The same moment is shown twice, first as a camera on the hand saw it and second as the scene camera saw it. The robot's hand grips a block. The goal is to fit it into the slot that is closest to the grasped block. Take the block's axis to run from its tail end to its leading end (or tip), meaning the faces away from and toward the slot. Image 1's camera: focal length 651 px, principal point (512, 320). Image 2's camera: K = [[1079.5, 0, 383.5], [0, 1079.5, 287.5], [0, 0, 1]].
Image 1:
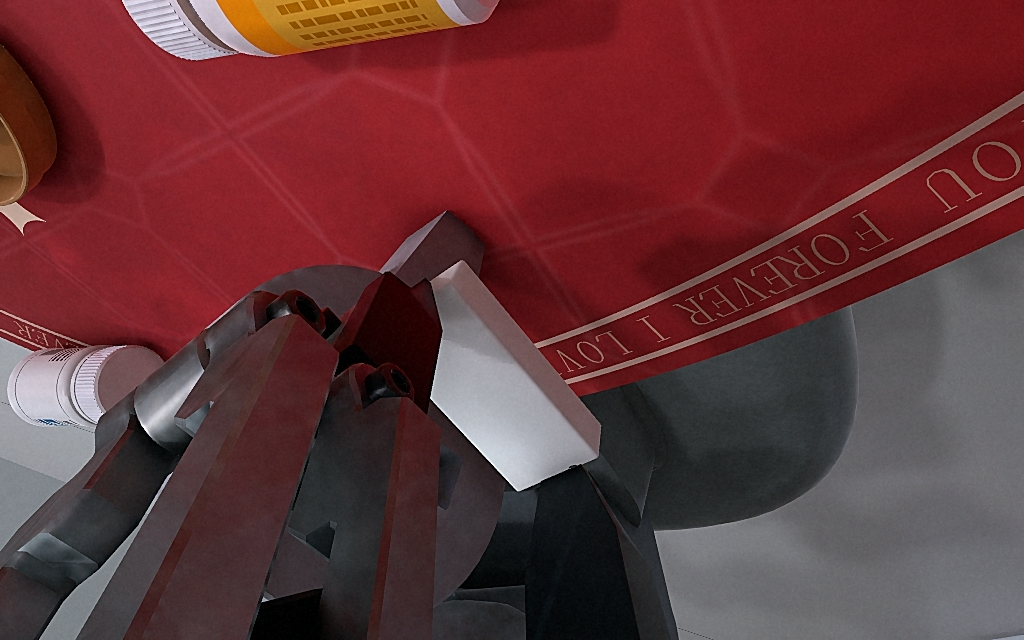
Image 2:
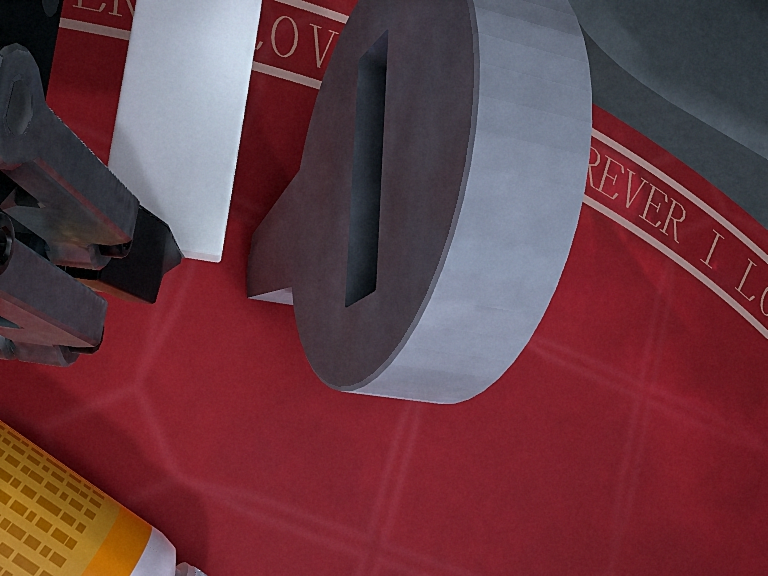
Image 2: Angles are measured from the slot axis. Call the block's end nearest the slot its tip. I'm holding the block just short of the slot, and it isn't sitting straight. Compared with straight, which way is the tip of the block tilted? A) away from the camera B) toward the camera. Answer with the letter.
B

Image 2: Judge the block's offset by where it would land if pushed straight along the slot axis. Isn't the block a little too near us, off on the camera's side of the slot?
No

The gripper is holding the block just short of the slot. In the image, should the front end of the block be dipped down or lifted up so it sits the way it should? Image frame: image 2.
down

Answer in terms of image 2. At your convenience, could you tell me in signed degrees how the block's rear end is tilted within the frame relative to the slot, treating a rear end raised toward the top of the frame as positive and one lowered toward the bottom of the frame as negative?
-2°

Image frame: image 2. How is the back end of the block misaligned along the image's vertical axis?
Tilted down

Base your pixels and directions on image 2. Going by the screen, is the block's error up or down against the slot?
The error is up on the screen.

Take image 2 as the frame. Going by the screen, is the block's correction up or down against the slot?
The correction is down on the screen.

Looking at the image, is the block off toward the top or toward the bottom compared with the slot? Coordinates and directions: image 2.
It's off toward the top of the image.
